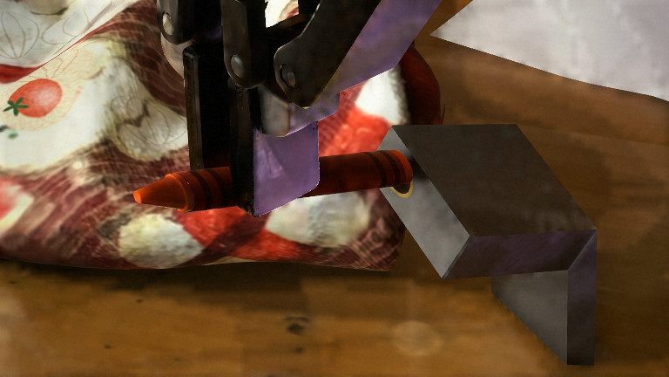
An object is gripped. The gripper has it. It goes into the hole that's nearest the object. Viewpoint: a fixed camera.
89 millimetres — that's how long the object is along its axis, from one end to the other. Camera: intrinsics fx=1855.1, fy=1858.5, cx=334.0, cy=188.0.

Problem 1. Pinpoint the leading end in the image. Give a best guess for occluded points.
(401, 166)

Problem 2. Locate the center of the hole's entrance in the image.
(397, 174)

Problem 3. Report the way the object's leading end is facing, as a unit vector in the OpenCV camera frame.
[0.72, -0.09, 0.69]

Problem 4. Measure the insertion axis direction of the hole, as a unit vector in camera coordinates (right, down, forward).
[0.77, -0.03, 0.64]

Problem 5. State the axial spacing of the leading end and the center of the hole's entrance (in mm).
2.9

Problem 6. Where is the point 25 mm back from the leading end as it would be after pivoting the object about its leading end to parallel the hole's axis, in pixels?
(329, 168)

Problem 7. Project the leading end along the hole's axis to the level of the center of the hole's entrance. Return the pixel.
(409, 166)

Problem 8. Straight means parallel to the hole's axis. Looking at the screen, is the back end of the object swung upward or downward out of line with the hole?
downward

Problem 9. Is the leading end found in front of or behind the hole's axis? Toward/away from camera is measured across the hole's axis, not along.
in front

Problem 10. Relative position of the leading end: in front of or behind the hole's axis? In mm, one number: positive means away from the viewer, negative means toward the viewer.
-5.1

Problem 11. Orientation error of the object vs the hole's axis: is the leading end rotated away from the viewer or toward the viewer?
away

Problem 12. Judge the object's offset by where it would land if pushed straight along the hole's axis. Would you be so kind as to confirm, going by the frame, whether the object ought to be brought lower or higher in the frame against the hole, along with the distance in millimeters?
Lower, 2.0 mm

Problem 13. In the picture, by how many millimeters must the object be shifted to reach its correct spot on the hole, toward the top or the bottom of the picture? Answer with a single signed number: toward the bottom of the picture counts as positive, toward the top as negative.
+2.0 mm
